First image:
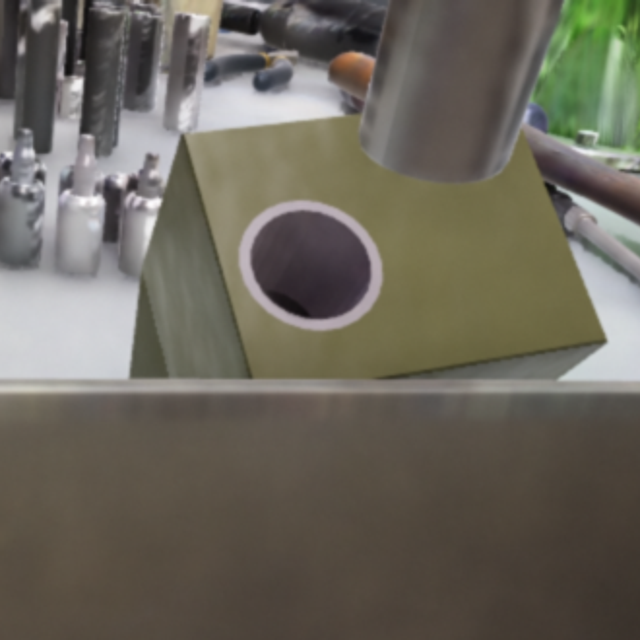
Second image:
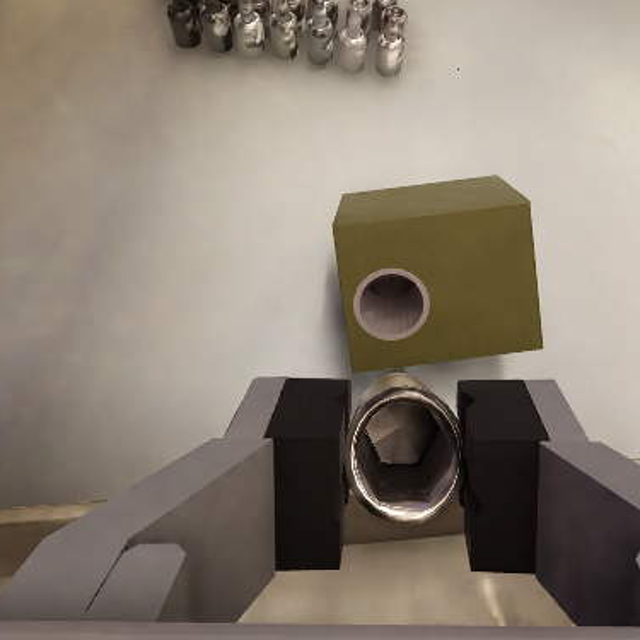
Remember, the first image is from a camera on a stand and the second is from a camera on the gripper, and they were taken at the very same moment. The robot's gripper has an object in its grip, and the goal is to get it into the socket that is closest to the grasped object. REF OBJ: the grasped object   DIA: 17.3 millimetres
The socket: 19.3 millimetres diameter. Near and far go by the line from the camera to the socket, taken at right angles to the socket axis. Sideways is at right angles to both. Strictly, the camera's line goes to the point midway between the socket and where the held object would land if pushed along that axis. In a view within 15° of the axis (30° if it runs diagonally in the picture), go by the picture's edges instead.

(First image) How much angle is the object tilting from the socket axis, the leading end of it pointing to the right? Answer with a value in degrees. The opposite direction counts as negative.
17
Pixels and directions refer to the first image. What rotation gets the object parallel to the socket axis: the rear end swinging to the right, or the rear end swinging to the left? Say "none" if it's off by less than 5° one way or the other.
right
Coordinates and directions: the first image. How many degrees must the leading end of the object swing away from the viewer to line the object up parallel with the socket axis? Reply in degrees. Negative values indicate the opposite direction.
22
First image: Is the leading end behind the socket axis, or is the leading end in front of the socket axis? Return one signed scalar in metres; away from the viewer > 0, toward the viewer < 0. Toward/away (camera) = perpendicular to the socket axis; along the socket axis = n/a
-0.006
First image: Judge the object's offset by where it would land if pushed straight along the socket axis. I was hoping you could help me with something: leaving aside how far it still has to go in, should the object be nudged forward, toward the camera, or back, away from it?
back
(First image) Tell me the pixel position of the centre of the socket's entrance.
[311, 263]
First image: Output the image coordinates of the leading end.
[431, 150]
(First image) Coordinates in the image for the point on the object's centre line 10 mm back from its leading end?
[455, 65]
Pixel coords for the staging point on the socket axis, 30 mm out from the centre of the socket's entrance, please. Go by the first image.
[380, 150]
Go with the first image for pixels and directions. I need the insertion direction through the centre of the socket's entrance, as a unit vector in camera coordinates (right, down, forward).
[-0.13, 0.34, 0.93]
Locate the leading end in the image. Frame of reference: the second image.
[396, 413]
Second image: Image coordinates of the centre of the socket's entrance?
[391, 304]
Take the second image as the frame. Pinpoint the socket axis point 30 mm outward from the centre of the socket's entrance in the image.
[394, 355]
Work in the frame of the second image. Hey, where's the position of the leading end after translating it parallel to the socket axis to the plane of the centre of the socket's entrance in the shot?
[392, 329]
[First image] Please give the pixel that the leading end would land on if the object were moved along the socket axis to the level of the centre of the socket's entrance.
[321, 309]
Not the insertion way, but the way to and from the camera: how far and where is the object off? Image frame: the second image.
8 mm too far from the camera
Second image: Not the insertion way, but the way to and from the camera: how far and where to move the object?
8 mm closer to the camera
